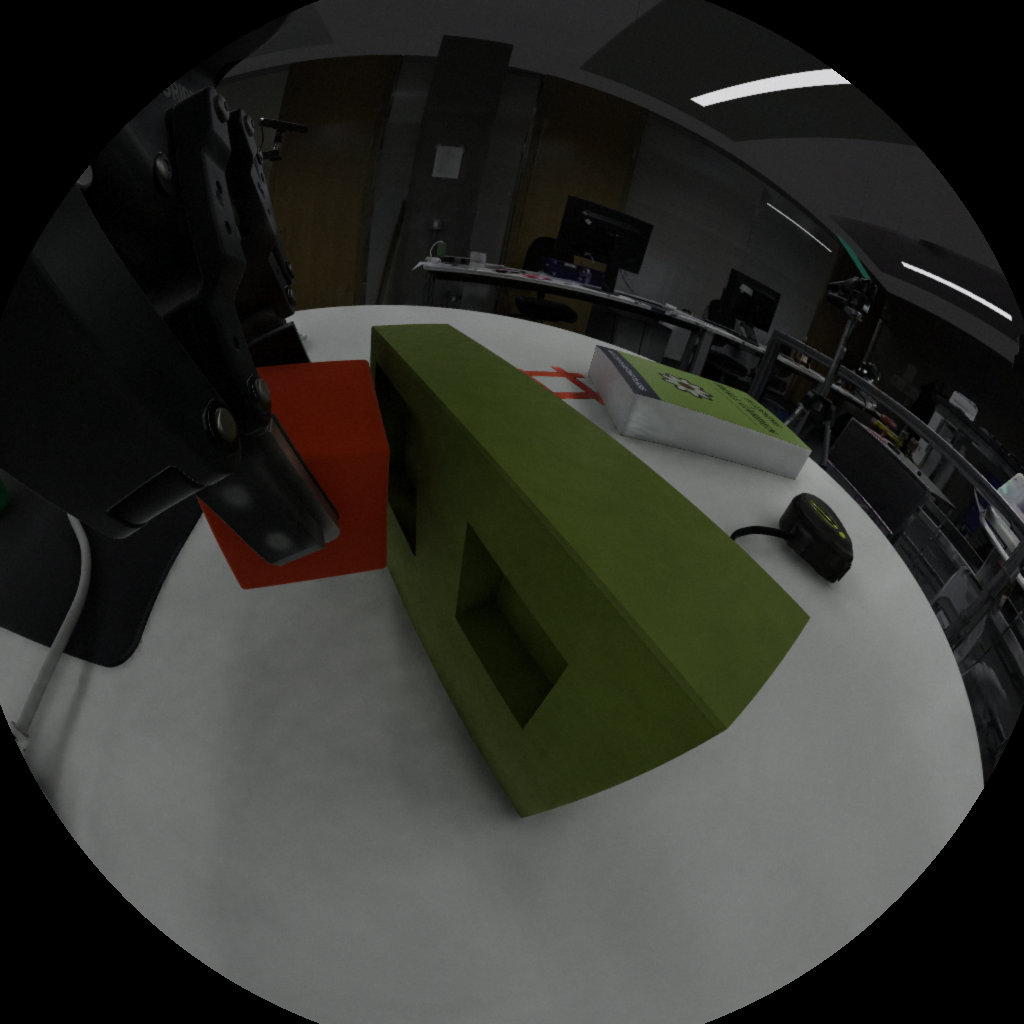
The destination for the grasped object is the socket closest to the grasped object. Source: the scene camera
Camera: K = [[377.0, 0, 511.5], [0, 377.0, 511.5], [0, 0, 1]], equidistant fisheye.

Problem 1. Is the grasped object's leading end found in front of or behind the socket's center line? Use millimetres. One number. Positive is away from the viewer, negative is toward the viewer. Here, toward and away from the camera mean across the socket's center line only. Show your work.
Leading end at (375,461), socket at (392,455)
Gap along the axis ≈ 7.5 mm
Pushed straight in, it lands at (397,457)
Its miss has a component of 4.3 px toward the viewer
Scale that way ≈ 0.7 px/mm
Offset = 4.3 / 0.7 = 6.1 mm
=> -6.1

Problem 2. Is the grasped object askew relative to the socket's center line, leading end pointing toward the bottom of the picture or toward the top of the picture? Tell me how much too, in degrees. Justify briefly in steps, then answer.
Leading end at (375,461)
20 mm back along its center line: (313,468)
If it were straight, that would be at (314,473)
The difference has a component of 5.1 px toward the top of the picture
At about 3.23 px/mm, that's 5.1 / 3.23 = 1.6 mm
Its back end leans asin(1.6 / 20) = 5° that way, so its leading end points toward the bottom of the picture
=> Down, 5°

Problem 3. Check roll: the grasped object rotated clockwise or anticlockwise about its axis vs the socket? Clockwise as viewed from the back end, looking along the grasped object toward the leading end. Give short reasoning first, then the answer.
Across its leading end, its midline runs from (375,514) to (377,394)
Matched to the socket, that would run from (376,520) to (376,389)
So it's rolled about 7° clockwise
=> Clockwise

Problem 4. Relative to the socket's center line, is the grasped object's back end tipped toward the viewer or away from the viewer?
Away

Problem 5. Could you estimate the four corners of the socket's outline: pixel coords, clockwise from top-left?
(375,360), (419,421), (415,558), (376,474)

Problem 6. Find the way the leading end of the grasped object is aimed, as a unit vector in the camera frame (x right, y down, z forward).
[0.89, -0.13, 0.45]

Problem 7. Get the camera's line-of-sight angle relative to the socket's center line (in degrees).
77°

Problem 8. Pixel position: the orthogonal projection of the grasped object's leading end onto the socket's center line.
(371,458)

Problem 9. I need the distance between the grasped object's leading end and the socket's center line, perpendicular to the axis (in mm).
6.3 mm

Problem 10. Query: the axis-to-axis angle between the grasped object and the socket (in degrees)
6°
